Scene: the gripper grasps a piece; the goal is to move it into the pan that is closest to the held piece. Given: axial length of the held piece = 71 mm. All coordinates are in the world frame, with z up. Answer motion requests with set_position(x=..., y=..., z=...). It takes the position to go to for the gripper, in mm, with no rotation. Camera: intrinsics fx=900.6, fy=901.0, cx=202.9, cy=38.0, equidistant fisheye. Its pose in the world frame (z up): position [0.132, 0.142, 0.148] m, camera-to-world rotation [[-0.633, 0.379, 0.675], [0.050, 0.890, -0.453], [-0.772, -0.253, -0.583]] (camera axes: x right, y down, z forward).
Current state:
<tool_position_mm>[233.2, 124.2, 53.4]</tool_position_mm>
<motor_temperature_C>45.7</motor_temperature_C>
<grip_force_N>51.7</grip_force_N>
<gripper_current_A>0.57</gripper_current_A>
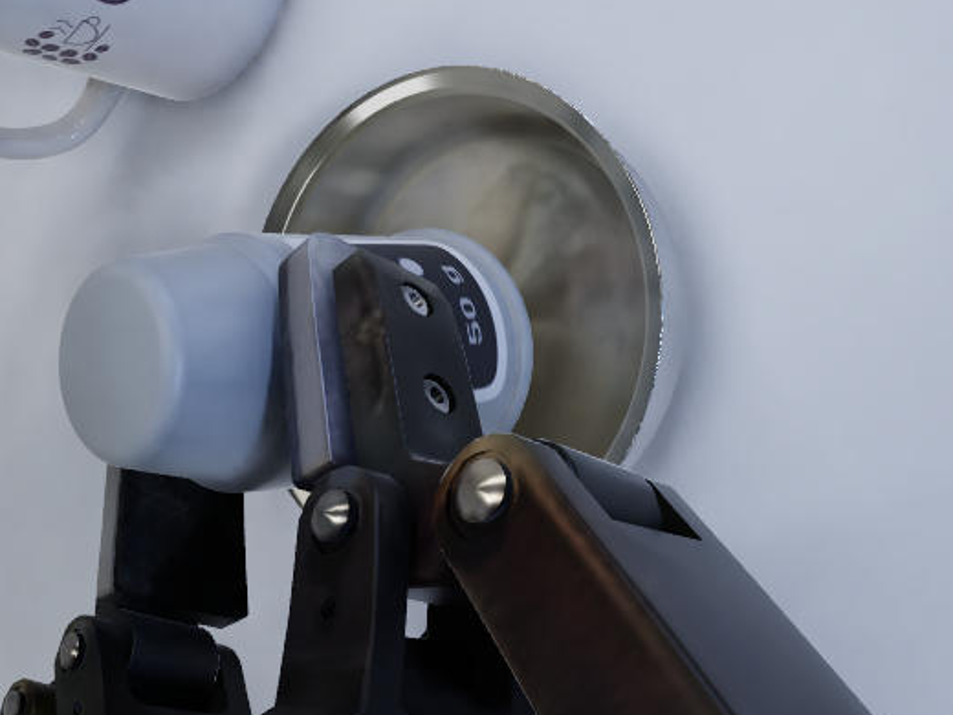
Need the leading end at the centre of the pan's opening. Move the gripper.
set_position(x=236.5, y=117.0, z=50.6)

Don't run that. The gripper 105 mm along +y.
set_position(x=233.2, y=229.2, z=53.4)
